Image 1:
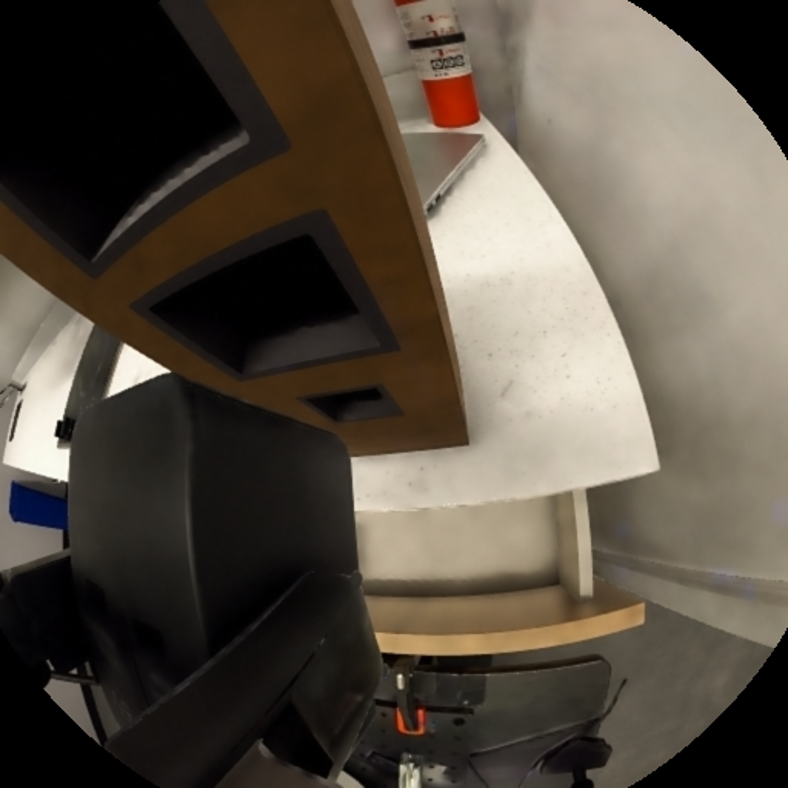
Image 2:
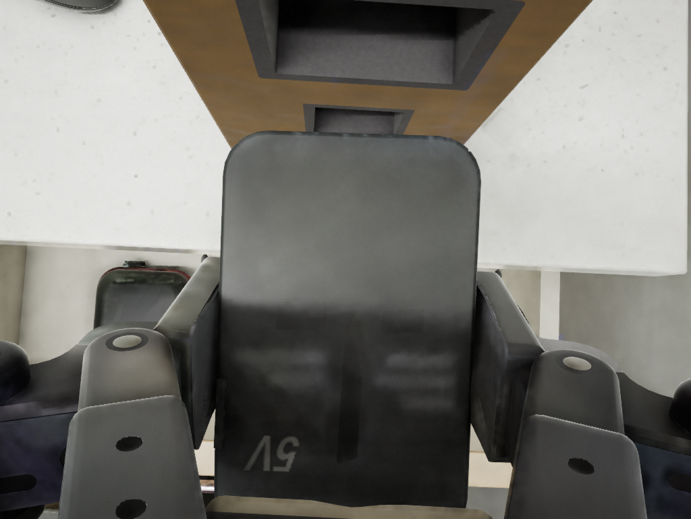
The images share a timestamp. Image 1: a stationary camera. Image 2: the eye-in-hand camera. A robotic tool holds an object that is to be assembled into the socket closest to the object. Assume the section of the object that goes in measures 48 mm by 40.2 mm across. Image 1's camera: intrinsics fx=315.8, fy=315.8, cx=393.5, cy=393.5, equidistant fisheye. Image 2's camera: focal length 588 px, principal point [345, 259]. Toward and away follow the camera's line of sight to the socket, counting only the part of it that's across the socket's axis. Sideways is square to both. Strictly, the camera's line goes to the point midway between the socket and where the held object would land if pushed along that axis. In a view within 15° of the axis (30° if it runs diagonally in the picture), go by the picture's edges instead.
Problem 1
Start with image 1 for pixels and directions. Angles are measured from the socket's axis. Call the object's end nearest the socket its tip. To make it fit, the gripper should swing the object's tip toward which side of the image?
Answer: Right

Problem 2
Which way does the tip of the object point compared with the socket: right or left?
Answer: Left

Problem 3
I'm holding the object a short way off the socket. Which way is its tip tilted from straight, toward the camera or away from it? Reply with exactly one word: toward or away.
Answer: toward

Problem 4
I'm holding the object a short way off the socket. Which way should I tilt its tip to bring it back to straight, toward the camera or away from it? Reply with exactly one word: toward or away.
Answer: away

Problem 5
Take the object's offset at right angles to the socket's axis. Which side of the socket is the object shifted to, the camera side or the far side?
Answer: The camera side, 4.6 mm.

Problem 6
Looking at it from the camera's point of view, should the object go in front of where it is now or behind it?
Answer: behind

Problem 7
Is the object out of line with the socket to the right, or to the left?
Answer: left

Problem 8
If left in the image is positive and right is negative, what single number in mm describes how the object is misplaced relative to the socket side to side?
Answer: +9.7 mm
